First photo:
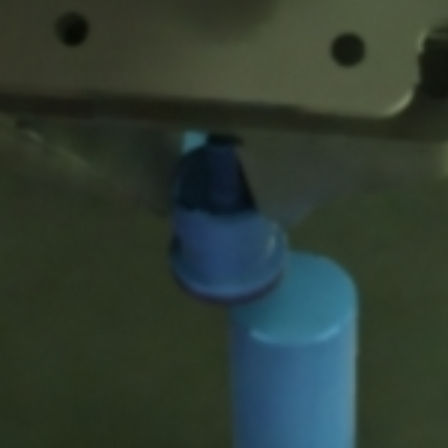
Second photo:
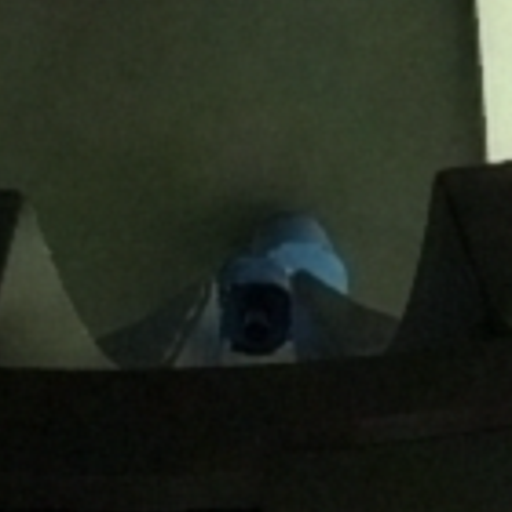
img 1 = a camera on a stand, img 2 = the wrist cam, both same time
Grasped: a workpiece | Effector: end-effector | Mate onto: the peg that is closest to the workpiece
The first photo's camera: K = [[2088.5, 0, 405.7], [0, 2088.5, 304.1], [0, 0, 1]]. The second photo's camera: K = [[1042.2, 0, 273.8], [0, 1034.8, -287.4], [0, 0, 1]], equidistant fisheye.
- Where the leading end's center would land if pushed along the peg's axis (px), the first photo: (230, 290)
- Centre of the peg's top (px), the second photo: (300, 285)
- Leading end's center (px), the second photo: (254, 293)
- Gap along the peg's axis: 5 mm
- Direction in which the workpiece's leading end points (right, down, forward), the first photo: [-0.03, 0.63, 0.78]
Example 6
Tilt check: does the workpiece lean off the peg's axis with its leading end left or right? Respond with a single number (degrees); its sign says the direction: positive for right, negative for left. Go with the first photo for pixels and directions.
1
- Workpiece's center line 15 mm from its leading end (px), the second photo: (255, 318)
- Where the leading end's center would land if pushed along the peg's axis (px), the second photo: (254, 288)
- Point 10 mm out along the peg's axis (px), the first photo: (291, 237)
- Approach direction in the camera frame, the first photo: [-0.03, 0.69, 0.72]
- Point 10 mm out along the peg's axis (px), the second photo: (303, 296)
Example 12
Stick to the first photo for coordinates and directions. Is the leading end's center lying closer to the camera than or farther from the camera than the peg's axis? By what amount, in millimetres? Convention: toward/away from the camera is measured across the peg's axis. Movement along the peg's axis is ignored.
1 mm farther
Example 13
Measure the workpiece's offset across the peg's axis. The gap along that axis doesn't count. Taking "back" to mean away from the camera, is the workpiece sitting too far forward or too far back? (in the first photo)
too far back
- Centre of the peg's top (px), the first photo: (292, 295)
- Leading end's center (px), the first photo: (229, 263)
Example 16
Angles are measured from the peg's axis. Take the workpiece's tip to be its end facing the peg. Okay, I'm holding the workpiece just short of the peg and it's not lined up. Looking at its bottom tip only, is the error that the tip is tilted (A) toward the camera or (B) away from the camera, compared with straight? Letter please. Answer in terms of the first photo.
B
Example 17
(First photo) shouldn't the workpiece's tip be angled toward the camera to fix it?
yes
